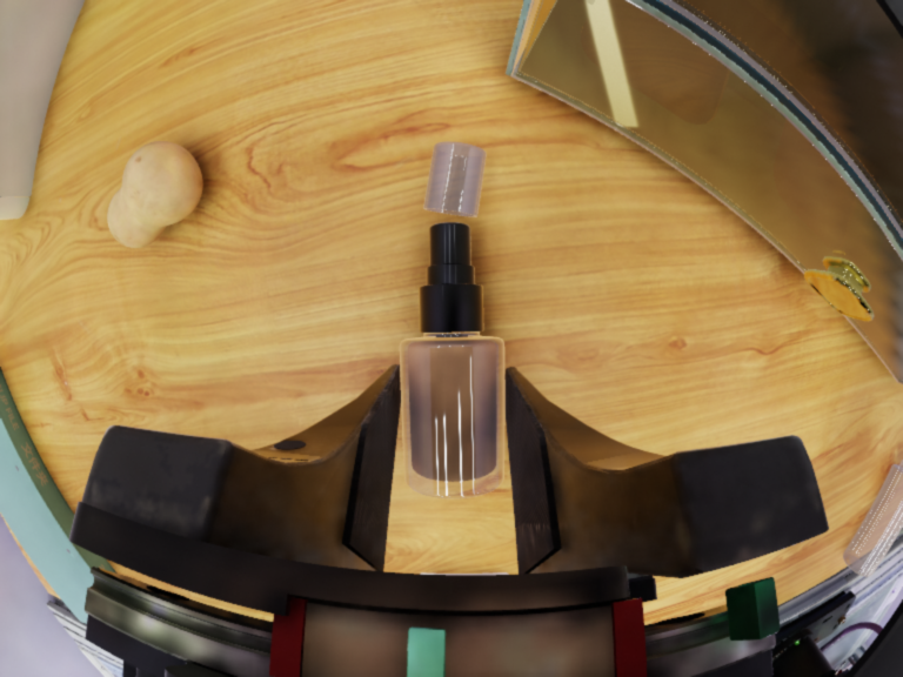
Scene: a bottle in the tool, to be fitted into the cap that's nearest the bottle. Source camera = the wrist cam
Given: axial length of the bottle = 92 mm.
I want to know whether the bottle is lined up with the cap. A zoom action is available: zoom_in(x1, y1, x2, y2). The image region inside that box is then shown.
zoom_in(370, 200, 550, 380)
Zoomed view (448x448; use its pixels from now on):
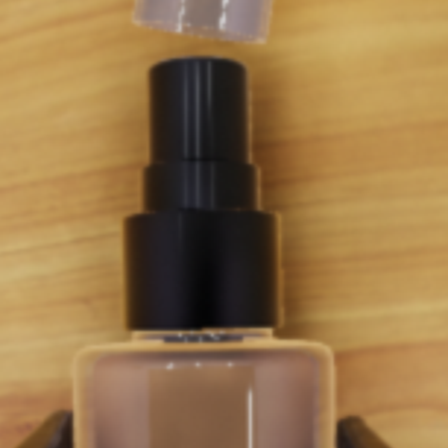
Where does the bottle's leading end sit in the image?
[197, 67]
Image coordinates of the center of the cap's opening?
[198, 31]
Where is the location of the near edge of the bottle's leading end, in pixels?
[198, 54]
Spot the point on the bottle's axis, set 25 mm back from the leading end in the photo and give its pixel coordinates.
[201, 240]
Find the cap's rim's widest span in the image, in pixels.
124
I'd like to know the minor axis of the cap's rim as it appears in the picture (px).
9
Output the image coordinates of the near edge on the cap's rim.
[199, 26]
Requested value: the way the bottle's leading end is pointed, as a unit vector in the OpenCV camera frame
[-0.02, -1.00, -0.03]
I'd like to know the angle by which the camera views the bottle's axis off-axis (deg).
76
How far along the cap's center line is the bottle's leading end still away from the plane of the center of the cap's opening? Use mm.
5.1 mm
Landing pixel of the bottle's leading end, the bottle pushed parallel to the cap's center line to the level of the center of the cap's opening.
[203, 32]
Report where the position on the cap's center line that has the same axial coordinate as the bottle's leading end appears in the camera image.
[193, 66]
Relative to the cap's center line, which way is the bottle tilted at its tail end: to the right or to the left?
right
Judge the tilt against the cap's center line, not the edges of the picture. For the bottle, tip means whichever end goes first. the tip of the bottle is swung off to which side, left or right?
left
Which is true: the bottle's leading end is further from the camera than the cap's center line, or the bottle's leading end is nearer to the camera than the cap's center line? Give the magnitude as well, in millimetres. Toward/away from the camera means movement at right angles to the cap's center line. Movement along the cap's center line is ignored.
Unclear from this view: somewhere between 5.0 mm nearer and 19.0 mm further. A closer look or another angle would help.
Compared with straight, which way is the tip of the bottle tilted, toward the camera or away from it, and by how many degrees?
Away from the camera, 12°
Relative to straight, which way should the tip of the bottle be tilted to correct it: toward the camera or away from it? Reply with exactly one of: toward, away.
toward
